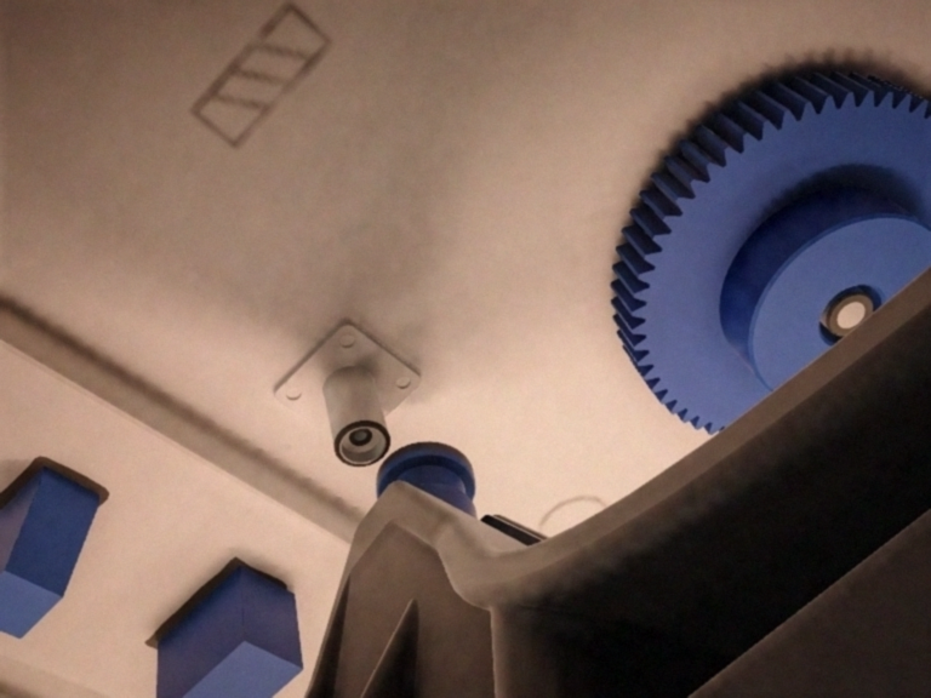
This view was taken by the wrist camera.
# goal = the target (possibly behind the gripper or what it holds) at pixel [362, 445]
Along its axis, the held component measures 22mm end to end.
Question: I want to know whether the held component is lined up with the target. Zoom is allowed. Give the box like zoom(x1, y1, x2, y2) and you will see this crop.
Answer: zoom(290, 350, 610, 670)
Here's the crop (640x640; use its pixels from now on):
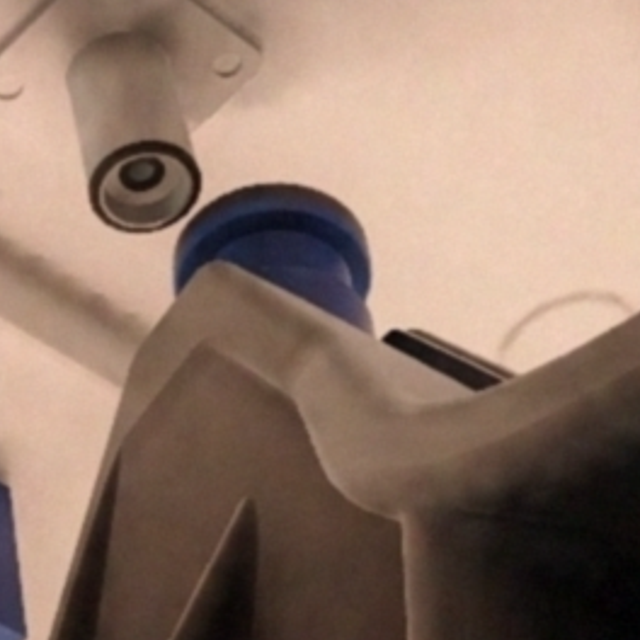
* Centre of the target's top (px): (146, 191)
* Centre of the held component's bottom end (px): (270, 256)
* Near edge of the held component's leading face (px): (251, 180)
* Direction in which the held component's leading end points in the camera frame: [-0.11, -0.53, 0.84]
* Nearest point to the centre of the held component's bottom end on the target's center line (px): (151, 214)
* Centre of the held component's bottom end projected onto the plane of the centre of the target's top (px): (263, 233)
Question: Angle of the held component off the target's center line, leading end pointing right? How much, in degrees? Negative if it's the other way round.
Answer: +7
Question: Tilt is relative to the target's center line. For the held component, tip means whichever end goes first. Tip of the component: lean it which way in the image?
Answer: Left
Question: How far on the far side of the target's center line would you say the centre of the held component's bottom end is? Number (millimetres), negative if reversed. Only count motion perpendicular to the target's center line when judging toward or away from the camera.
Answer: +7.0
